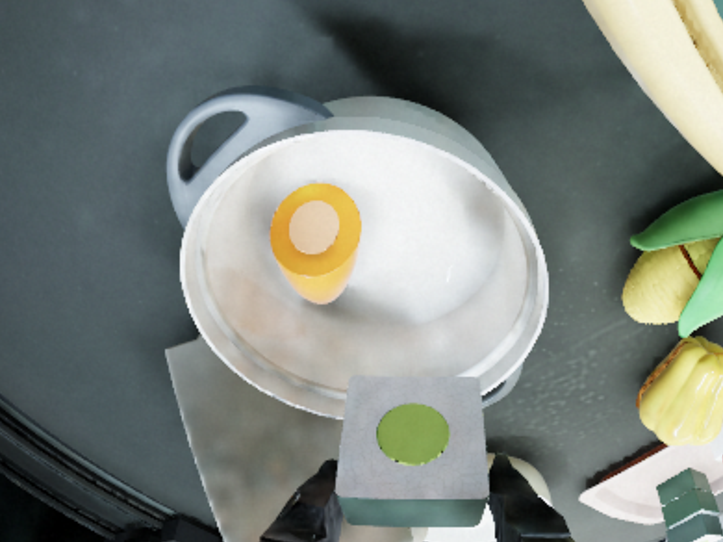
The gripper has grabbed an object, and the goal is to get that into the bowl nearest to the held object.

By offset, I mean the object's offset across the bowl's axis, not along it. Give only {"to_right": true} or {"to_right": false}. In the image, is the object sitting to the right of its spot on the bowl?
{"to_right": true}
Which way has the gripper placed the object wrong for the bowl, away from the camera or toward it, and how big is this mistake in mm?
Away from the camera, 12.9 mm.
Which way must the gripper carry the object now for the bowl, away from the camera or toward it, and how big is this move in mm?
Toward the camera, 12.9 mm.
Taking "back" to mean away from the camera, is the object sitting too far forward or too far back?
too far back
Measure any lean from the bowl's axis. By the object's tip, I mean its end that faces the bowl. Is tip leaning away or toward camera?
toward
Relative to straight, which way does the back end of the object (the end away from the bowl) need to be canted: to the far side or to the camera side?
Camera side
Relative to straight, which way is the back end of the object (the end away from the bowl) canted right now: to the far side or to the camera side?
Far side
